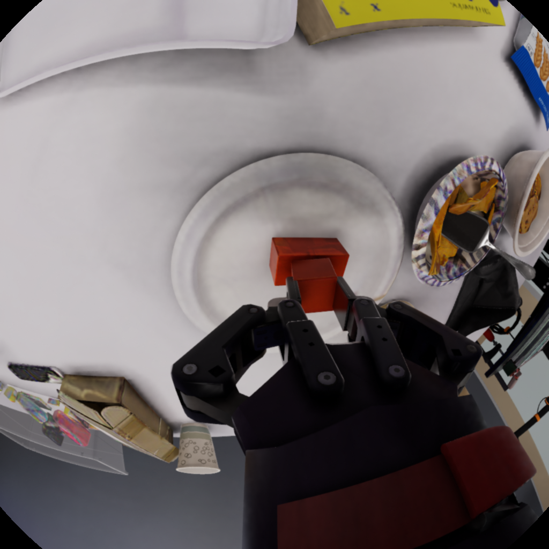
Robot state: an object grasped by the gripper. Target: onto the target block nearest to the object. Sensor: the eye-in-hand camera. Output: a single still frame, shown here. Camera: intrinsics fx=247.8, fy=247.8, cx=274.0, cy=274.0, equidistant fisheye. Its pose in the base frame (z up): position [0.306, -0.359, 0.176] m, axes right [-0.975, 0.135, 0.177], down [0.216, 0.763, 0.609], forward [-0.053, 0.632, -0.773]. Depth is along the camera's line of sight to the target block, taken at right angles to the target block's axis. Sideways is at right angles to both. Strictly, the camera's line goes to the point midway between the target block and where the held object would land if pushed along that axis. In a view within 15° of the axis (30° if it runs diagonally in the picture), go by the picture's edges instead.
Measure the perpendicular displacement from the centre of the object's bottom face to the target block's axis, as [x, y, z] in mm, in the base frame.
[-3.2, -0.3, 0.0]

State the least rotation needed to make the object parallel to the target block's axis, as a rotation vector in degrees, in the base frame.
[-9, -9, 0]

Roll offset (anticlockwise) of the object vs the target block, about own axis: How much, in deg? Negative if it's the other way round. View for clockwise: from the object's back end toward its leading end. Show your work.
Across its leading end, its midline runs from (291, 277) to (328, 274)
Matched to the target block, that would run from (292, 274) to (328, 276)
So it's rolled about 10° anticlockwise
Answer: 10

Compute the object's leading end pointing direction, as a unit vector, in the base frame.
[-0.15, 0.15, -0.98]

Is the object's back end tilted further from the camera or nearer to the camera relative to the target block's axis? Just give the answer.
Nearer

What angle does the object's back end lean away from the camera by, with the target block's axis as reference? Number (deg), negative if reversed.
-11

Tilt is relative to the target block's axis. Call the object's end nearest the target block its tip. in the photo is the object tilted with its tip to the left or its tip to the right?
right

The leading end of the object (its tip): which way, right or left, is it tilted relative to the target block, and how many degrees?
Right, 6°

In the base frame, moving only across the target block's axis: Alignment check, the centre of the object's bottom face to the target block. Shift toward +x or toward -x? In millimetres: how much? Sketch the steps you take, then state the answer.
Move to the right ≈ 3.2 mm, along [-0.96, -0.30, 0.00]
Move further from the camera ≈ 0.7 mm, along [-0.30, 0.96, 0.00]
x: 3.2 × -0.96 + 0.7 × -0.3 = -3.3 mm
Answer: -x, 3.3 mm

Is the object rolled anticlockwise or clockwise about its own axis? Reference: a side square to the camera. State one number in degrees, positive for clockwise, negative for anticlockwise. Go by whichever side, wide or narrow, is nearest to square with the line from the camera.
11

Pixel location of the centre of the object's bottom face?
(310, 275)

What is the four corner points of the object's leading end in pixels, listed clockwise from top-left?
(290, 260), (329, 257), (328, 289), (292, 292)

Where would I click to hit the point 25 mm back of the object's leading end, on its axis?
(315, 294)

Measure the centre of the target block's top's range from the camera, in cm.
19.5 cm

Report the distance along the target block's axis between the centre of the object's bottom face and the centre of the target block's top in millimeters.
4.9 mm

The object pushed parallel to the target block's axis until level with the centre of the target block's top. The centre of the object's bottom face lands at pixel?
(308, 271)
